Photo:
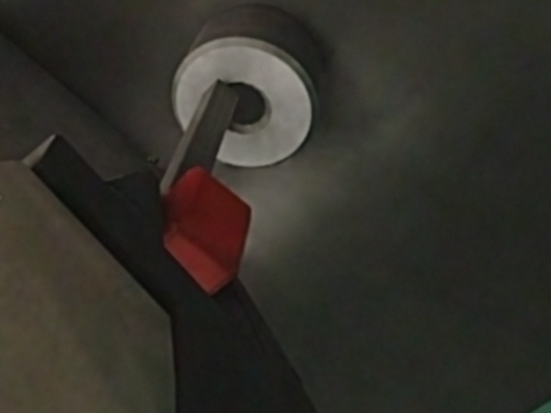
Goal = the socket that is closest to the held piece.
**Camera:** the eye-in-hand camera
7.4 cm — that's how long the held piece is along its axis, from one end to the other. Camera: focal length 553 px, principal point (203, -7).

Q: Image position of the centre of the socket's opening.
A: (241, 108)
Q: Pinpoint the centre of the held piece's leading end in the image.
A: (221, 93)
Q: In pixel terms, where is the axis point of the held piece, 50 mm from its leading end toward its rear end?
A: (170, 216)
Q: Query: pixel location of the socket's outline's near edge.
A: (250, 85)
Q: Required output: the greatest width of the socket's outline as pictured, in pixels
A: 57 px
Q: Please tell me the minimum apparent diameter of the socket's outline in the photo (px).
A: 48 px
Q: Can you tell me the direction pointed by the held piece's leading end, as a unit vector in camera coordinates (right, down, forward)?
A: [0.24, -0.35, 0.91]
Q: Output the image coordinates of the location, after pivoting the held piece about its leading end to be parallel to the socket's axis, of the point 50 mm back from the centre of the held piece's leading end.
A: (172, 213)
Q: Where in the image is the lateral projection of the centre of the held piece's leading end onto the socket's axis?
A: (240, 111)
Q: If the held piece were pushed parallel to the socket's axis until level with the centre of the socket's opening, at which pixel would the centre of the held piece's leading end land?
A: (222, 90)
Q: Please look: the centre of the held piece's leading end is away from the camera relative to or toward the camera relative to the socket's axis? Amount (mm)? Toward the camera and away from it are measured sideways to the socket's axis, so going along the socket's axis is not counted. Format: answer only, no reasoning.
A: toward, 3 mm
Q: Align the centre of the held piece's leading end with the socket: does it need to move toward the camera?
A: no
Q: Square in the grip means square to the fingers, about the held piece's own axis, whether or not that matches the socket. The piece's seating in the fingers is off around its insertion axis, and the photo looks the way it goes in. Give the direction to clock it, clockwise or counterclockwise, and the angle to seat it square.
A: clockwise, 12°
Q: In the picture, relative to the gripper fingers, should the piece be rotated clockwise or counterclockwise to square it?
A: It should be rotated clockwise.
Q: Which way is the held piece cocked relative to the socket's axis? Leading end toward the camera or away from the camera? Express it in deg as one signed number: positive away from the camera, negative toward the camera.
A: -1
